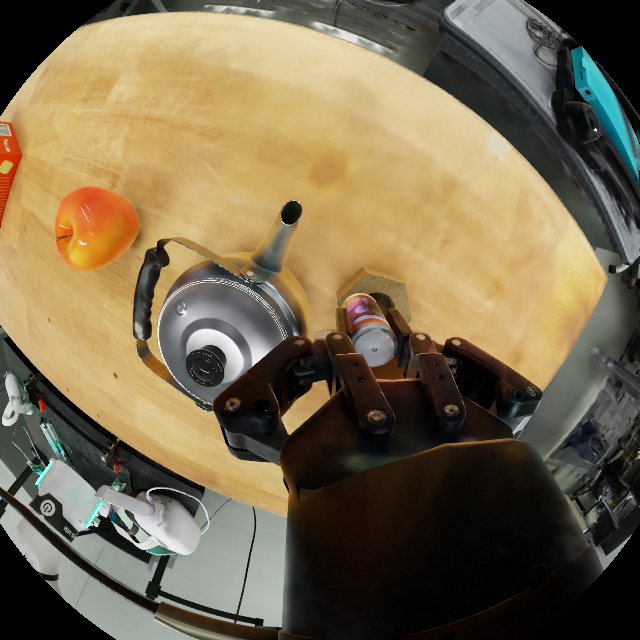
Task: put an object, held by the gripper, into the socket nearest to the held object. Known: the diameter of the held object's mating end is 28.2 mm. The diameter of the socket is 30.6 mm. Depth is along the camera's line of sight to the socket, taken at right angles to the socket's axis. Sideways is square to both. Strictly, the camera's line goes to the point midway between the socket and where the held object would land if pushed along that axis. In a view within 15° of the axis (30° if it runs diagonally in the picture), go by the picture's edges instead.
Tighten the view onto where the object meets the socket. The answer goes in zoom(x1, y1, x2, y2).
zoom(290, 250, 410, 370)
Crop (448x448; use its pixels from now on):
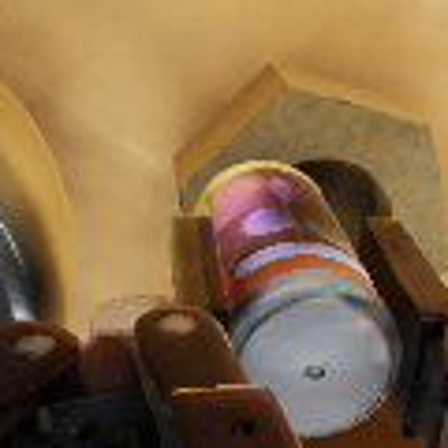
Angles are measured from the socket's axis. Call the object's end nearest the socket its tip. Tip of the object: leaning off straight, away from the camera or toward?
Toward
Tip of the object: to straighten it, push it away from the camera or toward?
Away
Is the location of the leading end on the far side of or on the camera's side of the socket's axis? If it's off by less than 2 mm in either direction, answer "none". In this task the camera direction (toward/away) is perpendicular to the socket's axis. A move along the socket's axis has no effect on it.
Camera's side
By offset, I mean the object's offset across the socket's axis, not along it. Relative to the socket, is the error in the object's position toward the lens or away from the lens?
Toward the lens
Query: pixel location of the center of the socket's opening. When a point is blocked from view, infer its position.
(321, 229)
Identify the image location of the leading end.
(260, 222)
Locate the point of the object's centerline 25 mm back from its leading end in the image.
(276, 279)
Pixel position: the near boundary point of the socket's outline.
(292, 163)
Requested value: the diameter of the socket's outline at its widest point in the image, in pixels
148
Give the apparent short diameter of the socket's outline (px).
137
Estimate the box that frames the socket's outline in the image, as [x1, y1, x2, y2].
[247, 159, 393, 296]
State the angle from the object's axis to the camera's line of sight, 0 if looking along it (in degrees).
25
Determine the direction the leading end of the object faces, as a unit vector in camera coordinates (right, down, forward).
[0.02, -0.44, 0.90]
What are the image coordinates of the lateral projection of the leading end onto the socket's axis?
(323, 233)
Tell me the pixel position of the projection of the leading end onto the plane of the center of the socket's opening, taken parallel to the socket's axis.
(258, 218)
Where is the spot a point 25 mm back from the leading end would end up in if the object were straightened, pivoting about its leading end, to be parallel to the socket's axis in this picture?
(276, 267)
